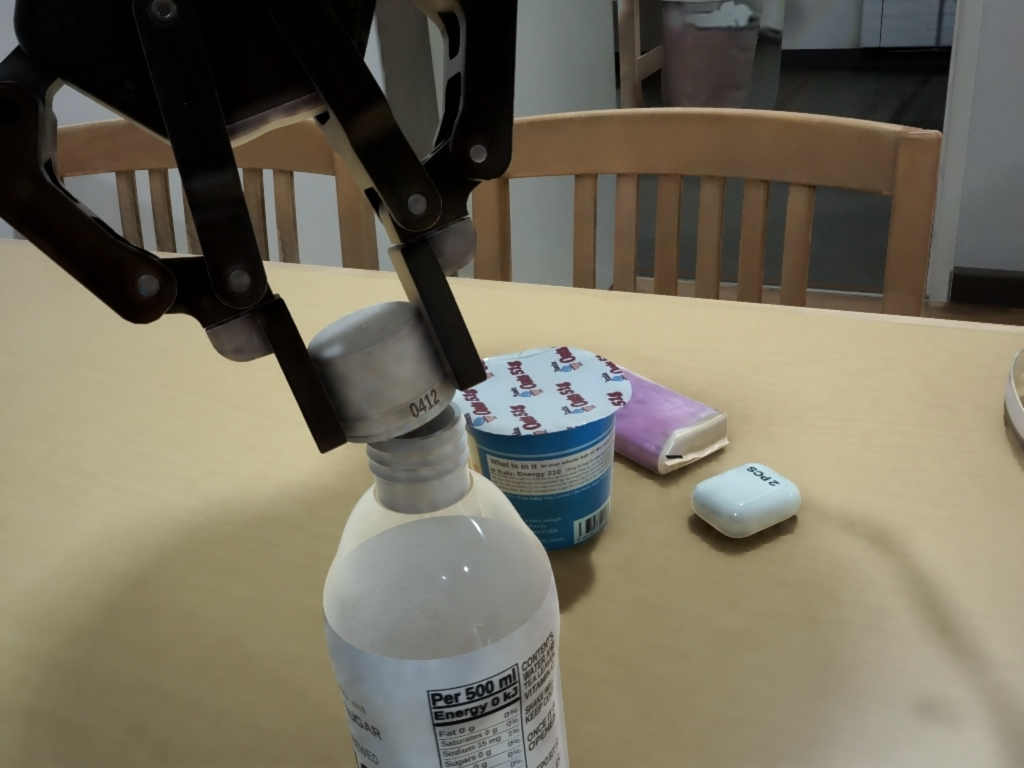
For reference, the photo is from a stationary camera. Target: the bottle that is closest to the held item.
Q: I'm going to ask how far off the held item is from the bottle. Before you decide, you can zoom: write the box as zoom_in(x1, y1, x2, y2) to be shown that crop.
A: zoom_in(280, 310, 500, 530)
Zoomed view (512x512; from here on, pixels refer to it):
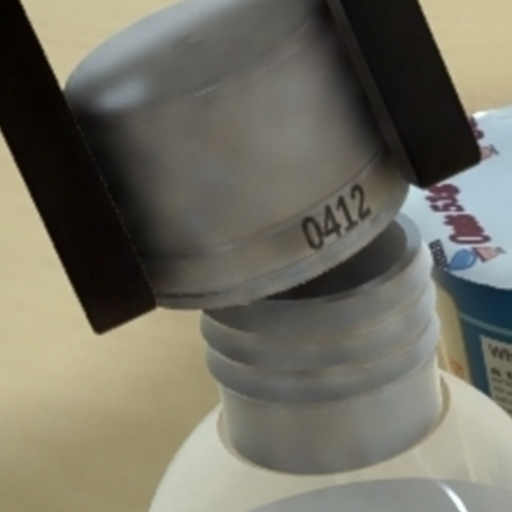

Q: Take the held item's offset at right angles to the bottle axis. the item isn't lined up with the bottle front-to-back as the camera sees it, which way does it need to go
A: back, away from the camera

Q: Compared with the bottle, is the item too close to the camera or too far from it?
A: Too close

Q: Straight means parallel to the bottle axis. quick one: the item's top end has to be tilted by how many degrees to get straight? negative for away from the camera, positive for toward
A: +3°

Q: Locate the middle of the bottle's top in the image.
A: [309, 250]

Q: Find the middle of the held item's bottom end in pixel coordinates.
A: [270, 228]

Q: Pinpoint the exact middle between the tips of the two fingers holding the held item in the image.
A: [277, 235]

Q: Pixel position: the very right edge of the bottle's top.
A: [422, 233]

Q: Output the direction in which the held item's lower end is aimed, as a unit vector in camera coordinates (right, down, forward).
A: [0.31, 0.85, 0.42]

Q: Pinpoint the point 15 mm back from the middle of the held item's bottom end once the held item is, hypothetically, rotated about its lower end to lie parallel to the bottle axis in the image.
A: [250, 104]

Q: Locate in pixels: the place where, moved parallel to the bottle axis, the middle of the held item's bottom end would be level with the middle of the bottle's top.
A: [277, 272]
